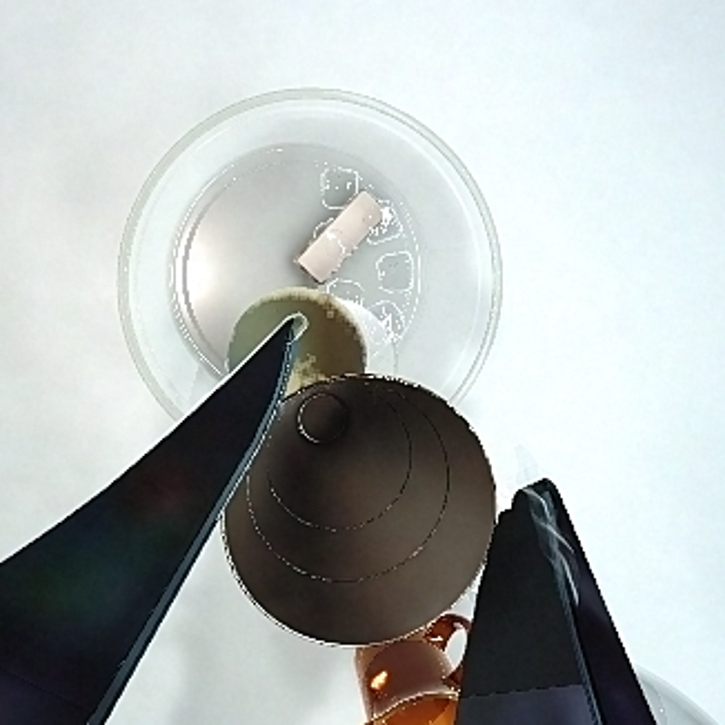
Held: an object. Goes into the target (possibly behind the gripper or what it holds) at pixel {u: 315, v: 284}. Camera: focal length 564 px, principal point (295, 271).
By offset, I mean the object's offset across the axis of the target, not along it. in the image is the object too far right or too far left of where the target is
too far left
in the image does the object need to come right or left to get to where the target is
right
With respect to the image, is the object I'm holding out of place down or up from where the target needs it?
down
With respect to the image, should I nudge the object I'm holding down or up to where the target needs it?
up
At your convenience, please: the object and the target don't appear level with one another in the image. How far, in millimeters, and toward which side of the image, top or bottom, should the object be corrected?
Toward the top, 26.7 mm
